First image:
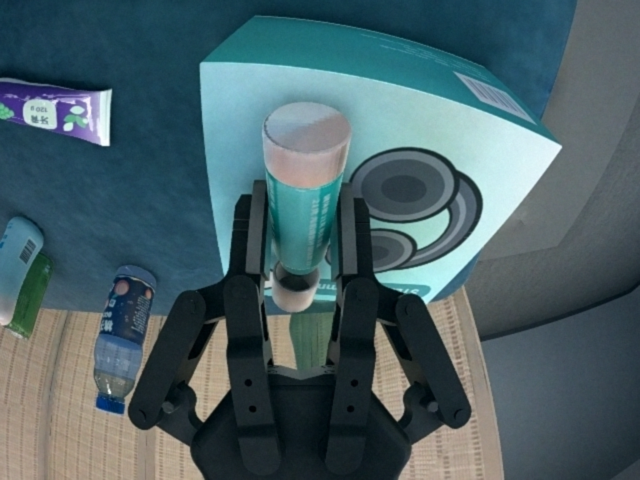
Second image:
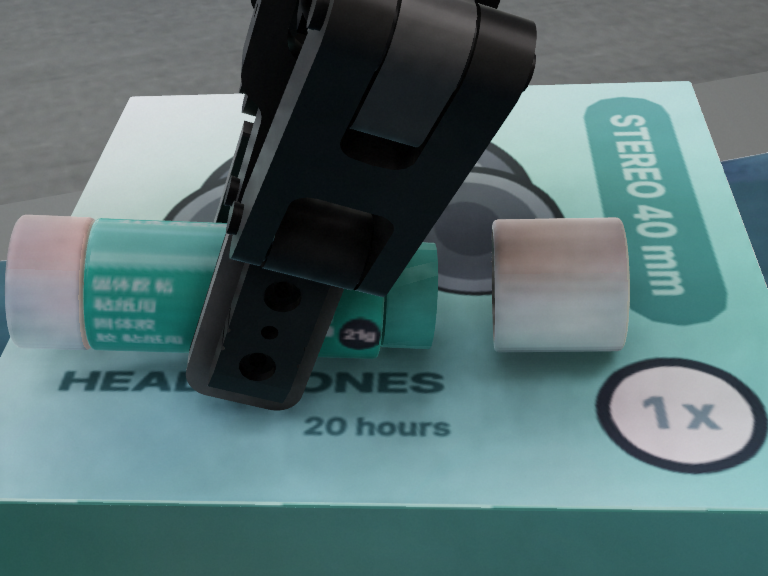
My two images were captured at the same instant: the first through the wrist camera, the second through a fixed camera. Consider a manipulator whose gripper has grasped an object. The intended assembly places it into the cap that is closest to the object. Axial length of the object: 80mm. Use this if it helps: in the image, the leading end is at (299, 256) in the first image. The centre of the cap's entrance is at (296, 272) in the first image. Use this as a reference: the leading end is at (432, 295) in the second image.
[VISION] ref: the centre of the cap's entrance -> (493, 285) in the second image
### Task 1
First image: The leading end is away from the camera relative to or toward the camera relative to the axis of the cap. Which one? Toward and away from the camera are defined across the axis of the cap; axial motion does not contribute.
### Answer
Away
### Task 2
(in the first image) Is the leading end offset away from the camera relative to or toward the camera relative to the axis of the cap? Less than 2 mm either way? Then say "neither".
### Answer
Away
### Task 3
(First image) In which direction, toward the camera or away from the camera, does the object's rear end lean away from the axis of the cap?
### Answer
Toward
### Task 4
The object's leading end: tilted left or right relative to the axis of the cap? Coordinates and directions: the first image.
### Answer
Right
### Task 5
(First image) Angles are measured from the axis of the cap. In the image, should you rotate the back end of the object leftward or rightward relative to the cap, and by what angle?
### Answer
Rightward, 4°
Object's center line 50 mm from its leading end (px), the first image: (303, 190)
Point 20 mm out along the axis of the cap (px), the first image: (301, 250)
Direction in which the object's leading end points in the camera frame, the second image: [1.00, 0.04, 0.07]
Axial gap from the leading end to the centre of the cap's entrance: 12.0 mm
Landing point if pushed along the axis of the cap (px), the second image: (493, 295)
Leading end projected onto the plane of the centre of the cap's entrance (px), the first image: (297, 268)
